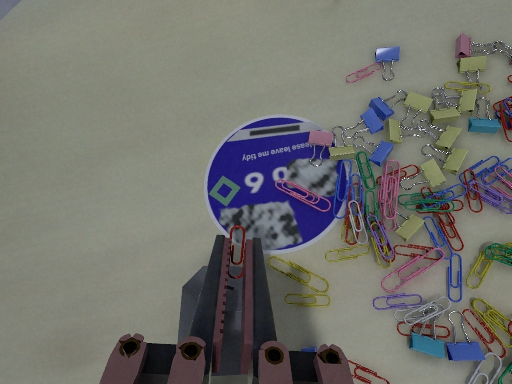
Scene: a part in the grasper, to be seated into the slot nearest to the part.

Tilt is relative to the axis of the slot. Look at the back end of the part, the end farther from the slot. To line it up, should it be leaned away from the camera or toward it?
Away

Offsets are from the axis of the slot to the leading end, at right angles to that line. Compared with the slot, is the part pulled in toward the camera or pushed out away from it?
Pulled in

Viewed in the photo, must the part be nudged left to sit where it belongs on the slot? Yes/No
Yes

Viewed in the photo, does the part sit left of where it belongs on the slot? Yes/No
No

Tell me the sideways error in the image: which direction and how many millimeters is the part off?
Right, 4.5 mm

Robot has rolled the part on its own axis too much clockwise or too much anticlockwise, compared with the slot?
anticlockwise

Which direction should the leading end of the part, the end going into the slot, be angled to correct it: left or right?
left

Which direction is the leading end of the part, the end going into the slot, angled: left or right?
right

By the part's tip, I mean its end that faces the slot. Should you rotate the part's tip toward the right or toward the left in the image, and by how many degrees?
Toward the left, 2.7°
